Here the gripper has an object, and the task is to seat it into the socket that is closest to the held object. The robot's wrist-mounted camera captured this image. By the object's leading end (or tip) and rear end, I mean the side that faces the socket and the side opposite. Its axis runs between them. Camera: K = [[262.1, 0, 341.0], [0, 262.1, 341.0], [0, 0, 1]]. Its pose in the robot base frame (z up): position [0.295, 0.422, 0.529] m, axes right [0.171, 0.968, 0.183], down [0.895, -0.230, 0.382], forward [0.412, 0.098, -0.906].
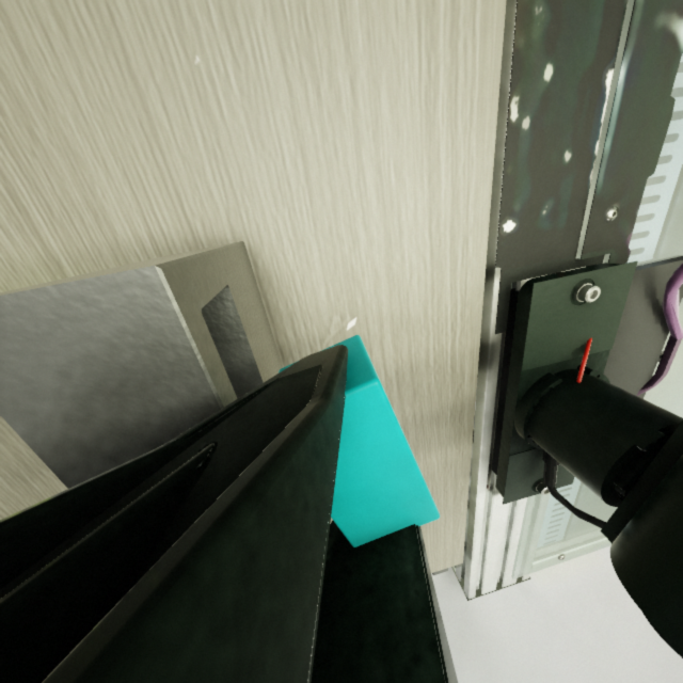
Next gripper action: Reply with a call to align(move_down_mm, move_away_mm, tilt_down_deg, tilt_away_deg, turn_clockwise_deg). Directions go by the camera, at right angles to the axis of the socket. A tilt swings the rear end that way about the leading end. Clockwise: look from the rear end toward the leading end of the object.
align(-28.8, 5.0, 8, 12, -2)
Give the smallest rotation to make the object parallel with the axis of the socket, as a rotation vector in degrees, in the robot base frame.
[-5, 0, -14]
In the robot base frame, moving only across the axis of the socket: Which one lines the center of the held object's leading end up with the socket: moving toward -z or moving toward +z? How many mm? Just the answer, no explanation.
-z, 21.1 mm
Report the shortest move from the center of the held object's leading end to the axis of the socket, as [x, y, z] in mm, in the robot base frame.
[-20.2, 0.0, -21.1]
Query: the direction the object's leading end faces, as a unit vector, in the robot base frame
[0.24, -0.97, -0.08]
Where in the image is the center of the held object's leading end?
(315, 458)
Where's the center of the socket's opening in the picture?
(248, 376)
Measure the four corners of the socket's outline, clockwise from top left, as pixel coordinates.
(200, 309), (228, 284), (274, 412), (269, 474)
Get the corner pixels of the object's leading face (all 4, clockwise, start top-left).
(277, 368), (345, 474), (355, 552), (262, 429)
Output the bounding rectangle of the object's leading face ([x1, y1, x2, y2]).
[262, 368, 355, 552]
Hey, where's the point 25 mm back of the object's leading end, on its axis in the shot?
(395, 425)
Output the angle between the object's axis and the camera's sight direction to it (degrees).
72°
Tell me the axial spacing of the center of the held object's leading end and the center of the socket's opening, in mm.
16.1 mm
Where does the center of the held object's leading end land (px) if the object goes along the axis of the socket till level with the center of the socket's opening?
(260, 473)
